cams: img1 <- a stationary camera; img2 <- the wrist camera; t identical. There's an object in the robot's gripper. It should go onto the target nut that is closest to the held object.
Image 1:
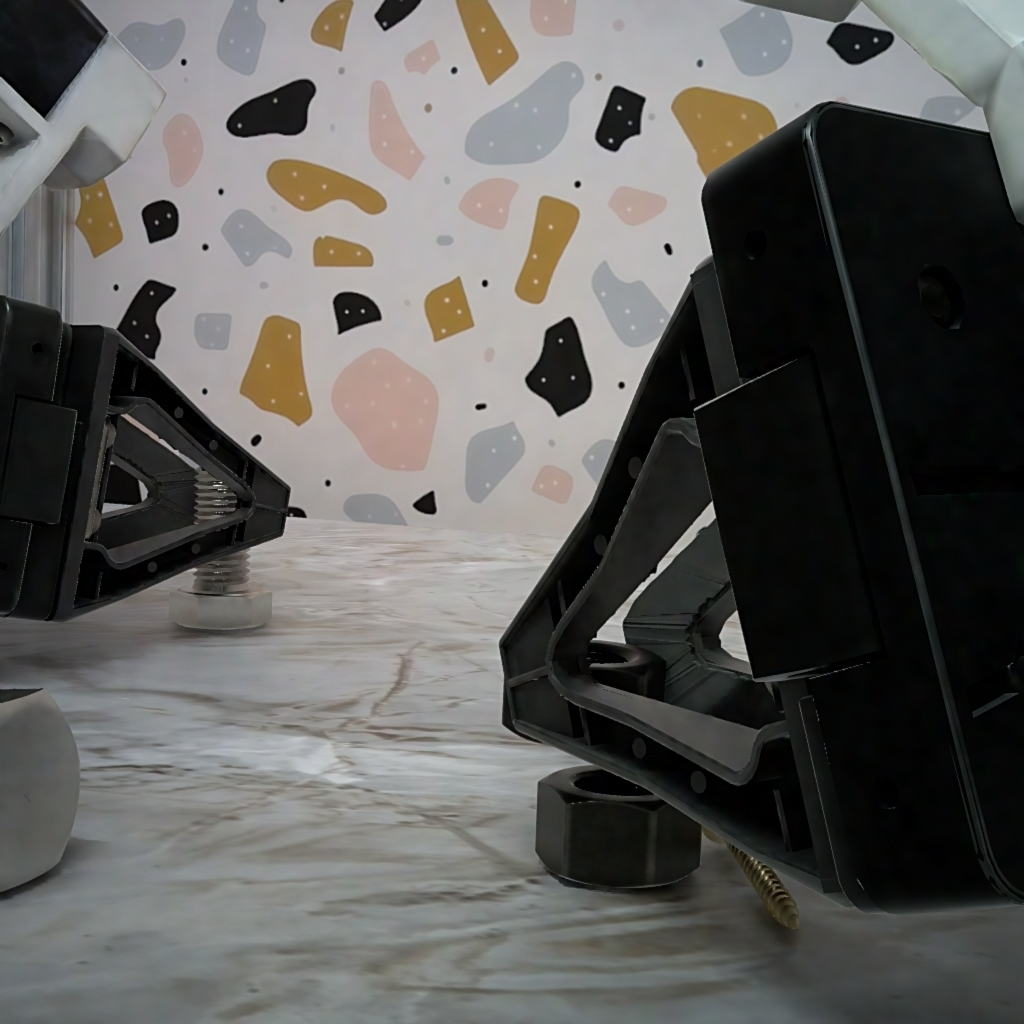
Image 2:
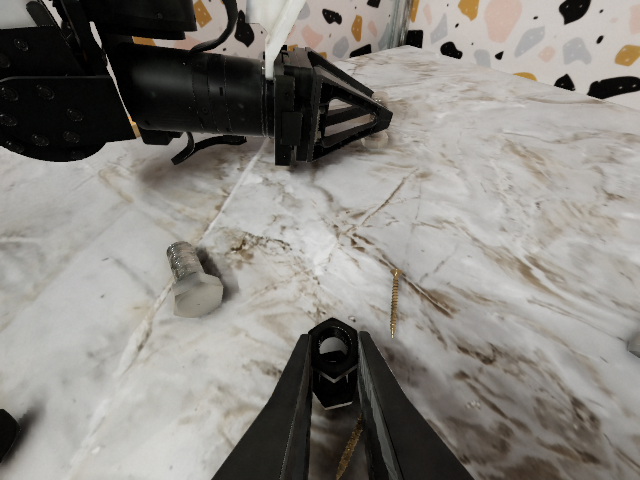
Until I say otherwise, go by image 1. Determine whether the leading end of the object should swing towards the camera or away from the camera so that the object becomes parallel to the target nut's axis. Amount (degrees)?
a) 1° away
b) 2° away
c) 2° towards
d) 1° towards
c
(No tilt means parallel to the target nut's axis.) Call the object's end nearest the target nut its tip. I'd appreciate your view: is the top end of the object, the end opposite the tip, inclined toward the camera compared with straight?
Yes
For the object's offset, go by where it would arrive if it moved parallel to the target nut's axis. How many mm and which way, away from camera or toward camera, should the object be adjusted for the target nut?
7 mm toward the camera.
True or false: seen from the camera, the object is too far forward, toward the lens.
False
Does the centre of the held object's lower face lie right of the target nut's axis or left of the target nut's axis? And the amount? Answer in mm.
left, 6 mm
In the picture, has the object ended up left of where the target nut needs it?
Yes
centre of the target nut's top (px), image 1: (620, 781)
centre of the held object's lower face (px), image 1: (582, 732)
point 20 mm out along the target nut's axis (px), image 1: (626, 641)
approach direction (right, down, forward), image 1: [-0.03, 1.00, 0.08]
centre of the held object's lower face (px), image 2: (333, 352)
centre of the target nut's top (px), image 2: (333, 376)
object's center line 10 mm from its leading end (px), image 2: (333, 346)
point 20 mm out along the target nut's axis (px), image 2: (333, 366)
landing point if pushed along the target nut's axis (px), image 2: (333, 355)
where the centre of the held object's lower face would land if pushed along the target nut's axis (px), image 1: (581, 768)
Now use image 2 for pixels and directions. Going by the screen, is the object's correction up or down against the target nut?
The correction is down on the screen.
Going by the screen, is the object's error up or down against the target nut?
The error is up on the screen.
